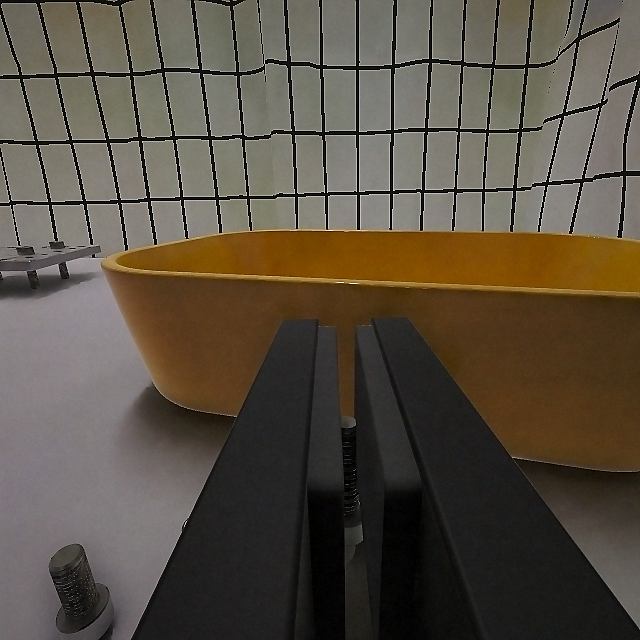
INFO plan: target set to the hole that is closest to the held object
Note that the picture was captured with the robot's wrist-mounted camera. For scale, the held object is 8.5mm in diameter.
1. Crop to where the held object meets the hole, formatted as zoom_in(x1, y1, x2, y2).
zoom_in(210, 380, 420, 590)
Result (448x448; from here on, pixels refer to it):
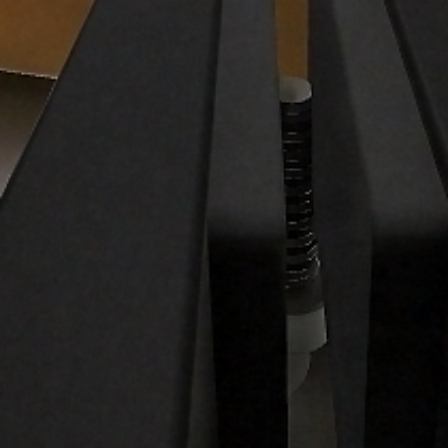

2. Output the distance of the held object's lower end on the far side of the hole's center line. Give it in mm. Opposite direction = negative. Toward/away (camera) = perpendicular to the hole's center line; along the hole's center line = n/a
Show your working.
Bottom at (293, 316), hole at (255, 351)
Gap along the axis ≈ 1.2 mm
Pushed straight in, it lands at (293, 325)
Its miss has a component of 27.4 px away from the camera
Scale that way ≈ 9.56 px/mm
Offset = 27.4 / 9.56 = 2.9 mm
Answer: 2.9

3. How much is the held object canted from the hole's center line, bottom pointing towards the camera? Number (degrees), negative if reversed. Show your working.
If it were straight, the held object would be seen about 40° from end-on
It's seen about 40° from end-on
Its upper end leans 40 - 40 = 0°
Answer: 0

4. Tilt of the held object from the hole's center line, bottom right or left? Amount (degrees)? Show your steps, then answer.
Bottom at (293, 316)
20 mm back along its center line: (292, 147)
If it were straight, that would be at (296, 148)
The difference has a component of 4.7 px left
At about 11.32 px/mm, that's 4.7 / 11.32 = 0.4 mm
Its upper end leans asin(0.4 / 20) = 1° that way, so its bottom points right
Answer: 1° right

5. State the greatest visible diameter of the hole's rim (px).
109

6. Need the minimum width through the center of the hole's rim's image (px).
101

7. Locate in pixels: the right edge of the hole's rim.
(310, 354)

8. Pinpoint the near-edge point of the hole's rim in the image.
(253, 405)

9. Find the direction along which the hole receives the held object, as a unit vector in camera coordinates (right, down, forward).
[0.01, 0.94, 0.33]

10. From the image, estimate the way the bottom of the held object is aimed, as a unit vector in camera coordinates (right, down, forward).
[0.03, 0.95, 0.32]

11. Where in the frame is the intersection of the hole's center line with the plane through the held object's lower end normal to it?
(255, 342)

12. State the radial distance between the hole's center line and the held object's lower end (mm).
4.6

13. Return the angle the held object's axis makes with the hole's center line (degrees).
1
